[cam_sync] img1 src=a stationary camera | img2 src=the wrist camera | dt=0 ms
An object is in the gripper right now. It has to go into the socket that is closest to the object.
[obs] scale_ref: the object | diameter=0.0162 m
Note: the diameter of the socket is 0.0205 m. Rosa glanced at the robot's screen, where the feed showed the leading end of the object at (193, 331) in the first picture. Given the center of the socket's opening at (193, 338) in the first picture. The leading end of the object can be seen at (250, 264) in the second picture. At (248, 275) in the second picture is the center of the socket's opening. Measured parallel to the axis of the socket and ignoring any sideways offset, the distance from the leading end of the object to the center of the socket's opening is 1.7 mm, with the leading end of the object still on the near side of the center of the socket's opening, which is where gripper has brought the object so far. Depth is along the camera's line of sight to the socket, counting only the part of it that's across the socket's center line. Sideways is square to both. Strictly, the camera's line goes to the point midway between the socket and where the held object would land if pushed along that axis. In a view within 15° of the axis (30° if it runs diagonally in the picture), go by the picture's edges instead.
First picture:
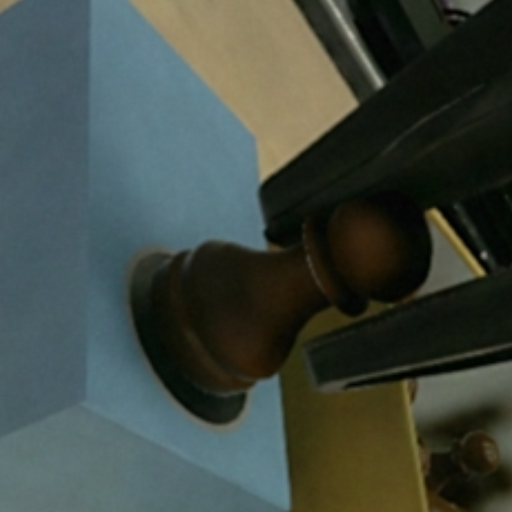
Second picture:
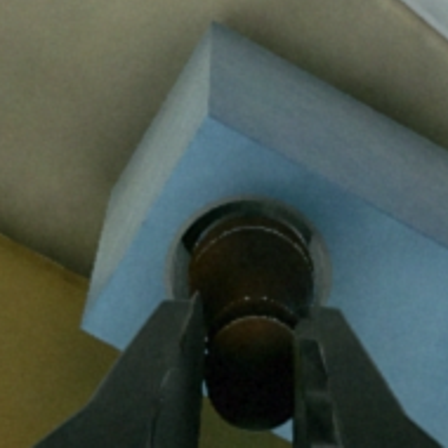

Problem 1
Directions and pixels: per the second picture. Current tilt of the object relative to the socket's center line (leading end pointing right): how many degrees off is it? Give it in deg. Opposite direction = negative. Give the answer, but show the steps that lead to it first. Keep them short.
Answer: Leading end at (250, 264)
20 mm back along its center line: (255, 354)
If it were straight, that would be at (253, 354)
The difference has a component of 2.2 px right
At about 8.81 px/mm, that's 2.2 / 8.81 = 0.2 mm
Its tail end leans asin(0.2 / 20) = 1° that way, so its leading end points left
Answer: -1
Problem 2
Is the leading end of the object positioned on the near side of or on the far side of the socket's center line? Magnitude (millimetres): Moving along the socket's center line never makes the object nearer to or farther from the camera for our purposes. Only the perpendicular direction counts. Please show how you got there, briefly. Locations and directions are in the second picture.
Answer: The second picture: leading end at (250, 264), socket at (248, 275)
The first picture: leading end at (193, 331), socket at (193, 338)
Let g be the gap along the axis, d the offset away from the second picture's camera, and s the offset to the right in the second picture
s ≈ 0.3 mm
In the second picture it looks -1.3 mm out along the axis: 0.48 g + 0.88 d = -1.3
In the first picture it looks 0.3 mm out along the axis: 0.87 g + 0.49 d + 0.08 s = 0.3
Solving: g = 1.7 mm, d = -2.4 mm
Answer: near side, 2.4 mm
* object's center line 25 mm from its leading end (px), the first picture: (394, 238)
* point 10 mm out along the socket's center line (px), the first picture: (267, 306)
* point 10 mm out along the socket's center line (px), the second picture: (249, 317)
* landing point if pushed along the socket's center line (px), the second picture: (250, 257)
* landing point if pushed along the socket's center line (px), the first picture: (181, 337)
